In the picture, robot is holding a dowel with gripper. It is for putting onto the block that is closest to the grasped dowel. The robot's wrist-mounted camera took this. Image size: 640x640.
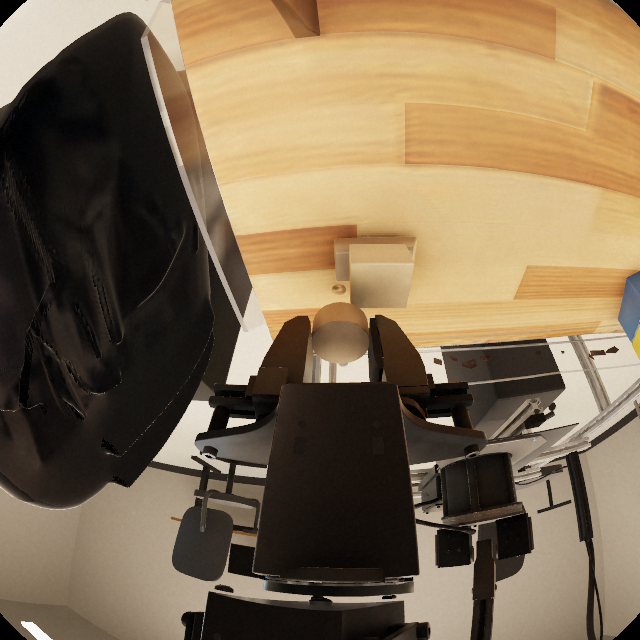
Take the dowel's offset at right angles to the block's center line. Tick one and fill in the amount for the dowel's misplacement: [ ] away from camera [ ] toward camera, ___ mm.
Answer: Away from camera, 13.8 mm

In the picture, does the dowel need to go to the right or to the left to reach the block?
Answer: It needs to go to the right.

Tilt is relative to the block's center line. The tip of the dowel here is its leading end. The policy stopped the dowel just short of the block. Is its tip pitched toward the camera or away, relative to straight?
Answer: Its tip is pitched away from the camera.

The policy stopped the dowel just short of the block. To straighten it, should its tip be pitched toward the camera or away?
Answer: Its tip should be pitched toward the camera.

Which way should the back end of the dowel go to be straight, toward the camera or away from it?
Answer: Away from the camera, by 10°.
